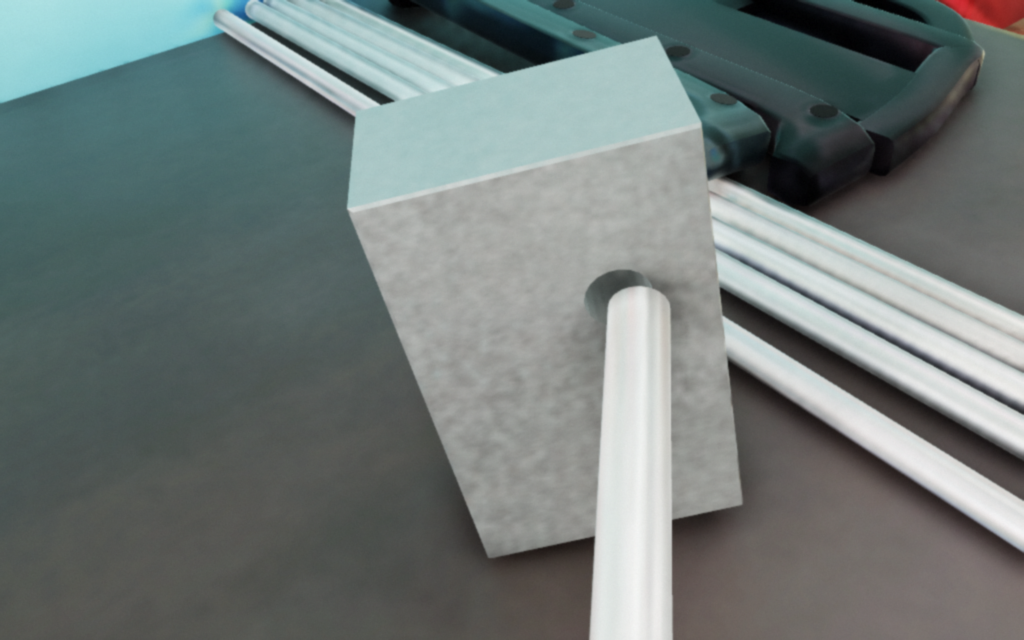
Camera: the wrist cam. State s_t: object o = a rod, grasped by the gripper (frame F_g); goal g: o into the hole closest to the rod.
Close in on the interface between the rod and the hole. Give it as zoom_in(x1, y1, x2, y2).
zoom_in(510, 260, 740, 490)
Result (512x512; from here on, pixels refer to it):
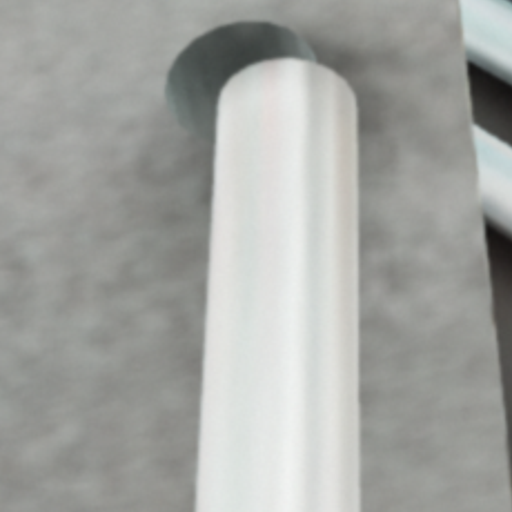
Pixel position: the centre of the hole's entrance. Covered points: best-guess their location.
[241, 83]
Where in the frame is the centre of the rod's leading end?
[287, 106]
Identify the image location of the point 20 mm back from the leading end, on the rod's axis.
[282, 292]
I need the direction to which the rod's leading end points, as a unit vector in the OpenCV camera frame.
[0.11, -0.73, 0.68]
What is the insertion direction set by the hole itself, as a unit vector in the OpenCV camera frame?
[-0.09, -0.63, 0.77]
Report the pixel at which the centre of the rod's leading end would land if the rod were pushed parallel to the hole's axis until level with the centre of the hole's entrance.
[278, 79]
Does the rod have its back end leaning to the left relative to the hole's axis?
Yes
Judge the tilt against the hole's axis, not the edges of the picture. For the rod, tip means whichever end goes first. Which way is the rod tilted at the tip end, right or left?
Right
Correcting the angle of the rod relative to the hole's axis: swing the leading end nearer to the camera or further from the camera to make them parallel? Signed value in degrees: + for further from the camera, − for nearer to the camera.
+4.3
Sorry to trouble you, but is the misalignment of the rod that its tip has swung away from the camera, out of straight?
No
